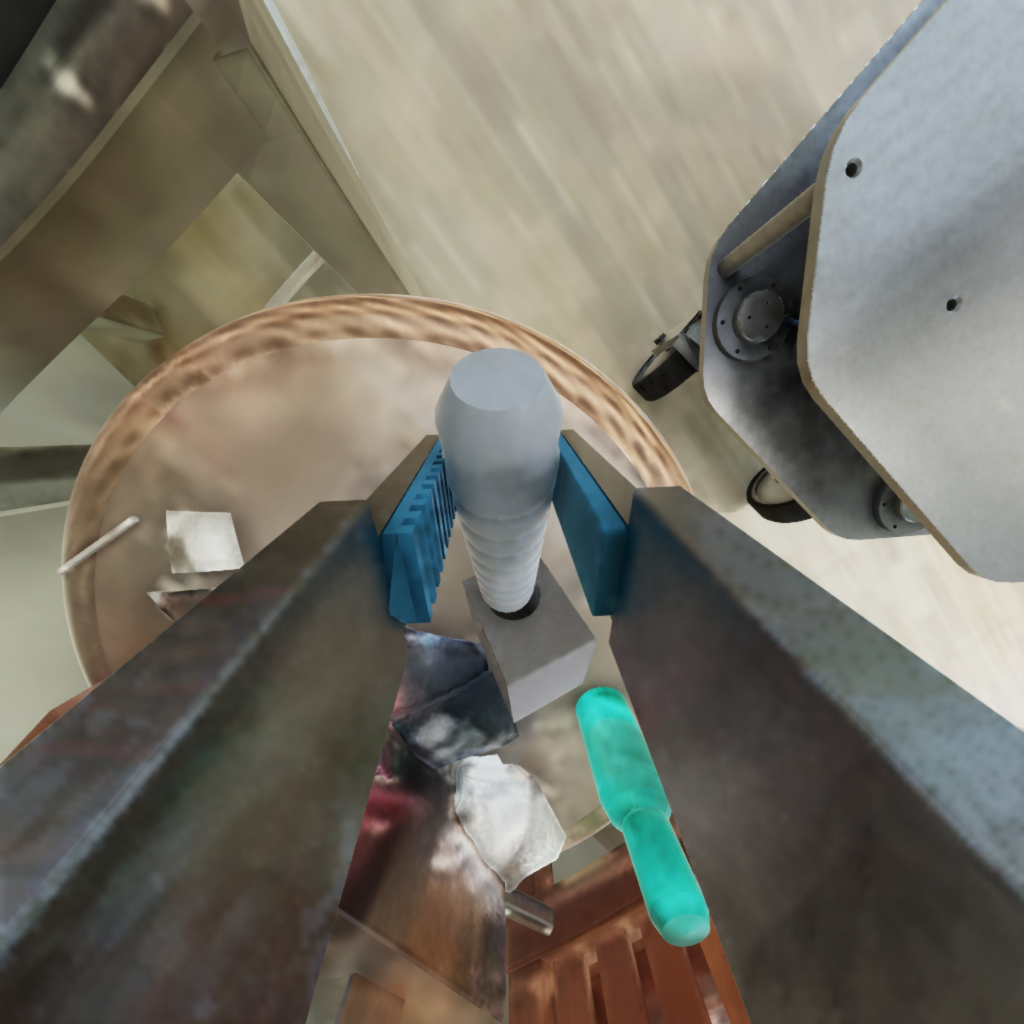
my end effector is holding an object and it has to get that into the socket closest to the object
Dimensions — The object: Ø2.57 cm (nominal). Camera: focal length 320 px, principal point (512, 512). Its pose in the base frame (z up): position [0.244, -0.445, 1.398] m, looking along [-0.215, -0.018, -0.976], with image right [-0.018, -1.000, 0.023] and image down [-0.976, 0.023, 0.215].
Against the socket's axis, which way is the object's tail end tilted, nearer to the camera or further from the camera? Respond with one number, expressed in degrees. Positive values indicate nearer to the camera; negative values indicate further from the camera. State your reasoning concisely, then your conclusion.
If it were straight, the object would be seen about 32° from end-on
It's seen about 17° from end-on
Its tail end leans 32 - 17 = 15° nearer to the camera, so its leading end points further from the camera
Answer: +15

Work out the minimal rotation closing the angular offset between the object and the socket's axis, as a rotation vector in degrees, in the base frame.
[-2, 15, 1]

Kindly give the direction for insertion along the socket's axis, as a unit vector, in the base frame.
[-0.84, -0.04, -0.53]

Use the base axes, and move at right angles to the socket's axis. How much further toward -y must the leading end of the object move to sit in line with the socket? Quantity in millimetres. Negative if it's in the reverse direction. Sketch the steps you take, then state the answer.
Move to the right ≈ 2.8 mm, along [0.07, -1.00, -0.03]
Move further from the camera ≈ -0.2 mm, along [0.53, 0.06, -0.84]
y: 2.8 × -1.0 + -0.2 × 0.06 = -2.8 mm
Answer: +2.8

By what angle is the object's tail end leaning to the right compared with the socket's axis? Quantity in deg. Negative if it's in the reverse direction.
+1
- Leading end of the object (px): (507, 586)
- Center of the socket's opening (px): (513, 594)
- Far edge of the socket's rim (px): (511, 571)
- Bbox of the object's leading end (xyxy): [481, 562, 532, 613]
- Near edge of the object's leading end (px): (509, 612)
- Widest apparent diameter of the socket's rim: 54 px
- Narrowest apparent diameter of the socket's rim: 48 px
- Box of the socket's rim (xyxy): [486, 572, 540, 619]
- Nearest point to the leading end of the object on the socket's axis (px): (512, 586)
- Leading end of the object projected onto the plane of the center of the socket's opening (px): (508, 594)
